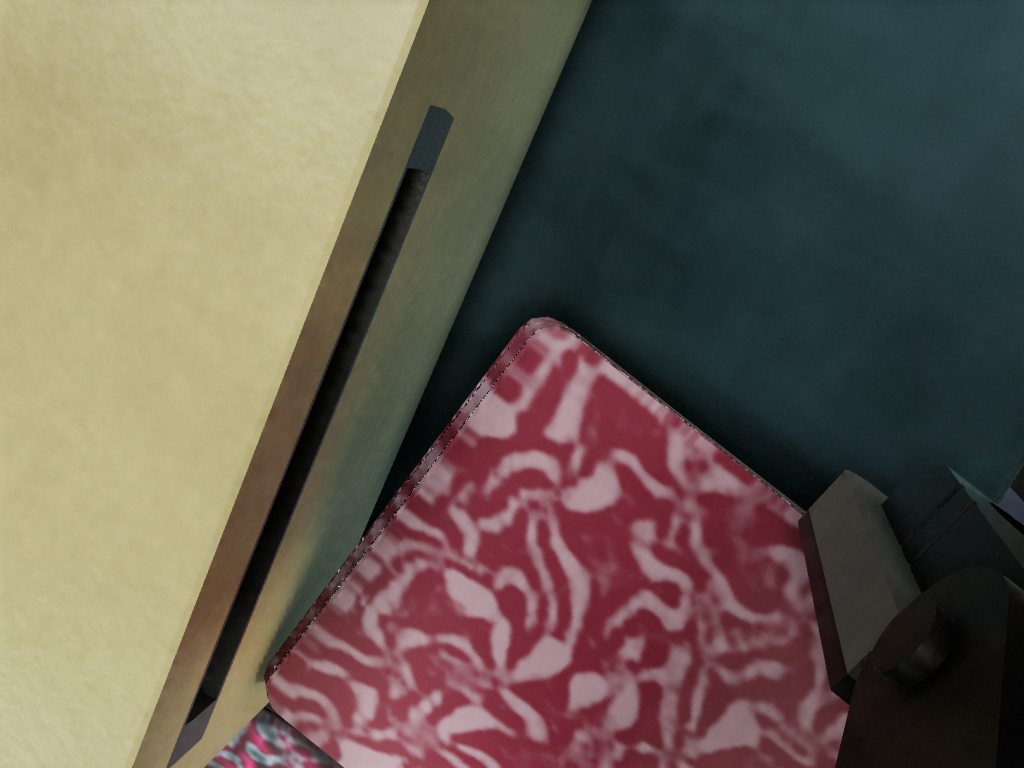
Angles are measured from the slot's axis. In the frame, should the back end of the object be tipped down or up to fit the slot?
up
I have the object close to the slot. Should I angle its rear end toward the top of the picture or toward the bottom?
Top
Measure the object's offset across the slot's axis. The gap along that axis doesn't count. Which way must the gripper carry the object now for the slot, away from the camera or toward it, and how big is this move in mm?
Toward the camera, 15 mm.
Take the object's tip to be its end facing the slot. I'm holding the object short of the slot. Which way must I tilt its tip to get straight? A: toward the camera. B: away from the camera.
B
